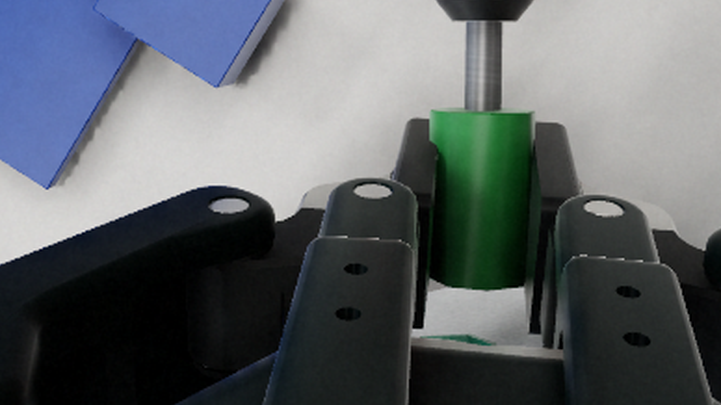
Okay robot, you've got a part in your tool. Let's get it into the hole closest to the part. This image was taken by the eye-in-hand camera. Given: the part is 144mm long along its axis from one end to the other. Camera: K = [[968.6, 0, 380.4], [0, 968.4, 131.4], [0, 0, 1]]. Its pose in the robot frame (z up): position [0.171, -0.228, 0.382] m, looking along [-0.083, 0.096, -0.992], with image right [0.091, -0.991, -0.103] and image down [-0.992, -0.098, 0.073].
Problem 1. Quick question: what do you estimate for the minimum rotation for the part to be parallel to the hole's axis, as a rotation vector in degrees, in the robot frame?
[0, 0, 9]
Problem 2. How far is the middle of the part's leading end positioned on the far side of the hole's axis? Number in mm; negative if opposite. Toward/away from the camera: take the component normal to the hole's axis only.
3.1
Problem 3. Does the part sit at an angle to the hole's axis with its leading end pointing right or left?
left
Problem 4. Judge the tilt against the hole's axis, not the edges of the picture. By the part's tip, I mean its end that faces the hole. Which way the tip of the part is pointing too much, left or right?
It points too much to the left.
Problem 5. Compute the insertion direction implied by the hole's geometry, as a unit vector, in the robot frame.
[-0.97, -0.25, 0.00]
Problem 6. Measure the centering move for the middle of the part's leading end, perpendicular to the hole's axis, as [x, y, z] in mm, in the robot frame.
[-2.6, 10.1, 3.8]
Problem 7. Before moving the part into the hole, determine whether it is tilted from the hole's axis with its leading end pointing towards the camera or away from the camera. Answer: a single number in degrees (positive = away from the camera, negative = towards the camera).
1
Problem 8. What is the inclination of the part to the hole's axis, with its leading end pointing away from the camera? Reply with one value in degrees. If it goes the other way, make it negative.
1
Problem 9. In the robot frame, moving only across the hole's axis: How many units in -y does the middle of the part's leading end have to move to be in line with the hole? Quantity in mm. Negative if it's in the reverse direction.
-10.1
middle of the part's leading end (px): (480, 278)
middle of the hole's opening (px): (426, 355)
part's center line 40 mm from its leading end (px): (484, 35)
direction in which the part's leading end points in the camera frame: [-0.01, 1.00, 0.08]
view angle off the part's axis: 77°
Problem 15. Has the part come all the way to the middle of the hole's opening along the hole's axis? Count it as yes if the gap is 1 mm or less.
no
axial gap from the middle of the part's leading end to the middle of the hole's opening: 10.5 mm
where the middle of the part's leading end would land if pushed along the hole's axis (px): (489, 340)
